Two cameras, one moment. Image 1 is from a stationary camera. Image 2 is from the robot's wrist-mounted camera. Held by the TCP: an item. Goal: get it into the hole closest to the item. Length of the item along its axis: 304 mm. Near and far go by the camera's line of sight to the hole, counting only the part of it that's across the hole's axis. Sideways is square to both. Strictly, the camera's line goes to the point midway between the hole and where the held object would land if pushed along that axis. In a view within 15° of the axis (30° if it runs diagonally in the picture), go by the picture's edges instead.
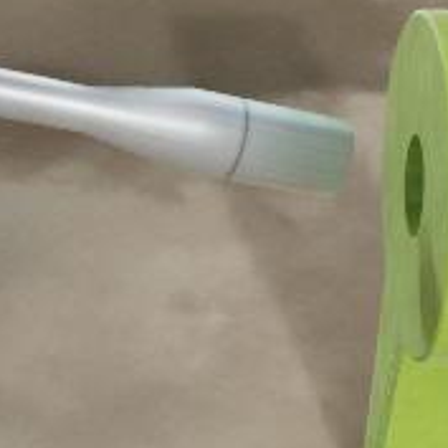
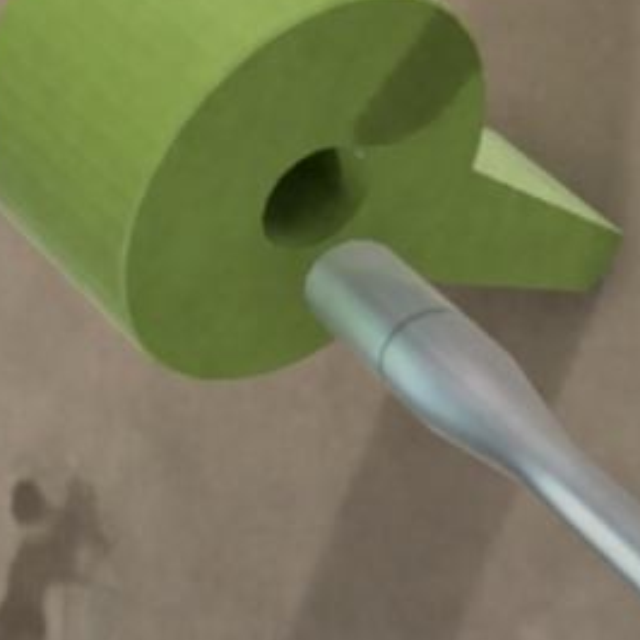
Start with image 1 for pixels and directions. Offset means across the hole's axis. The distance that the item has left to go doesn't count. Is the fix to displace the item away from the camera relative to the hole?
No

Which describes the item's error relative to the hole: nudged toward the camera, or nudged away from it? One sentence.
It's nudged away from the camera.

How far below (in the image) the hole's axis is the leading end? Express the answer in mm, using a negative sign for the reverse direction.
-5

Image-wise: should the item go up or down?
Down

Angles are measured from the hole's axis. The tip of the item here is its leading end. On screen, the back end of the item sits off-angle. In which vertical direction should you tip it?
Down

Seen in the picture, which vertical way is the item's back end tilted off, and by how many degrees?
Up, 8.7°

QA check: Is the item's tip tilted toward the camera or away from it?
The tip is tilted 13.8° away from the camera.

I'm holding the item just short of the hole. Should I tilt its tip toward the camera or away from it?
Toward the camera.
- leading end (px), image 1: (337,159)
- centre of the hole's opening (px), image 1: (414,185)
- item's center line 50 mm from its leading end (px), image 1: (74,113)
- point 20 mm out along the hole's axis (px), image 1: (305,185)
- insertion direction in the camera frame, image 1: [0.98, 0.00, 0.18]
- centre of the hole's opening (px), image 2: (317,198)
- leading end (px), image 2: (352,283)
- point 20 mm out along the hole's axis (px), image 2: (410,280)
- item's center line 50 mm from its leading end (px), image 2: (563,472)
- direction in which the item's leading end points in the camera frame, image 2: [-0.58, -0.50, 0.65]
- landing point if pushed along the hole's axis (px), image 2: (290,228)
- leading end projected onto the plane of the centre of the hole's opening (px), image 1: (410,159)
